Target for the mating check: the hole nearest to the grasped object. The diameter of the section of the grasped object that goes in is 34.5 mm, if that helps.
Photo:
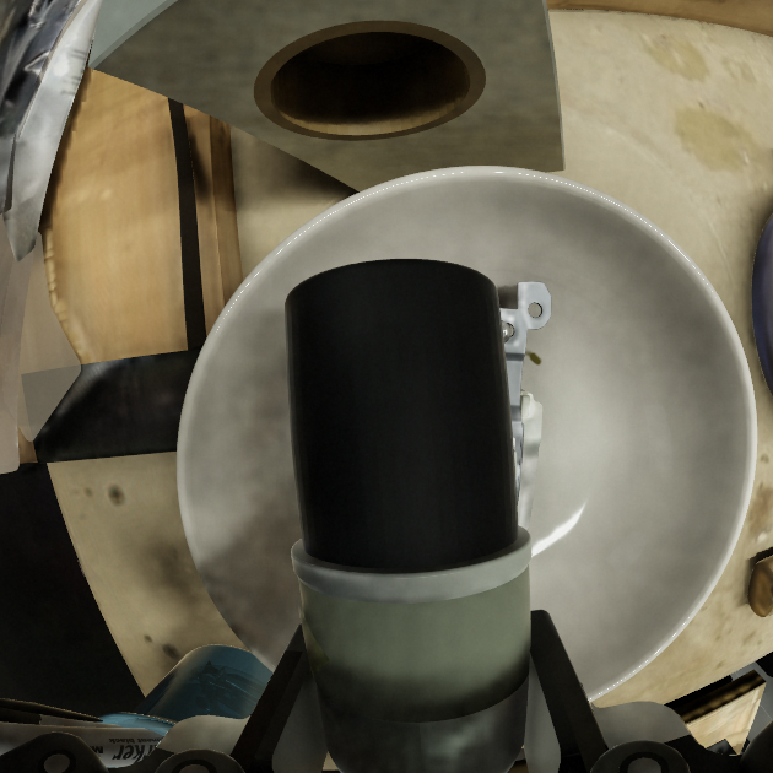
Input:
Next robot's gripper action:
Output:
Swing the grasped object's rear end 10 degrees to the far side, pivoting on its leading end. Then push it straight in.
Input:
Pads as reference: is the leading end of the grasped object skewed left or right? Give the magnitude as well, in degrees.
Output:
0 degrees
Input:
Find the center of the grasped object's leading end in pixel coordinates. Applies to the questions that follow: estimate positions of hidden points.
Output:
(389, 292)
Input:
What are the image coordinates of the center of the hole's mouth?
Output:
(370, 92)
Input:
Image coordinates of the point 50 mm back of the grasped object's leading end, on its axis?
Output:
(414, 598)
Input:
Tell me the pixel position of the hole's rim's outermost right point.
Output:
(470, 87)
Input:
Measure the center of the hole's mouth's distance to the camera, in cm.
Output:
8.5 cm
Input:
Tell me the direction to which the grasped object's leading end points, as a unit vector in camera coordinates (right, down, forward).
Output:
[-0.08, -1.00, 0.04]
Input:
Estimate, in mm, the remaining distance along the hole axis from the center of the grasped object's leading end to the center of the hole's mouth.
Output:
37.4 mm
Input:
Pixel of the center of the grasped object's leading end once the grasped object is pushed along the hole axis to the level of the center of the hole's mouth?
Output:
(369, 91)
